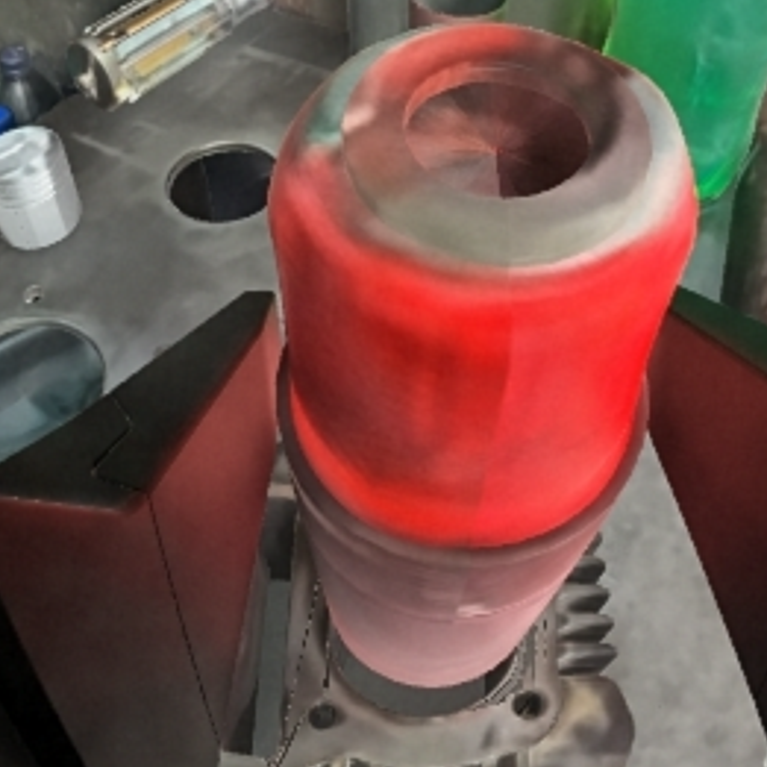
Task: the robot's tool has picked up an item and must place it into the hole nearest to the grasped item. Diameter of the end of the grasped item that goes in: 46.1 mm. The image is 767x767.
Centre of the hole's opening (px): x=424, y=628
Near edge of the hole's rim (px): x=408, y=715
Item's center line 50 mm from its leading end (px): x=444, y=512
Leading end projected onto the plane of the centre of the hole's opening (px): x=424, y=627
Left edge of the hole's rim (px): x=332, y=612
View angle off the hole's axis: 17 degrees
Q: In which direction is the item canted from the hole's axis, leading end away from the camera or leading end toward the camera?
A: Away
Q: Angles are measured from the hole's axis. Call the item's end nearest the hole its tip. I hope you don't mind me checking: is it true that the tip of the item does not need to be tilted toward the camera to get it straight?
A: No
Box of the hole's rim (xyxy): [330, 545, 516, 715]
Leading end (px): x=431, y=588
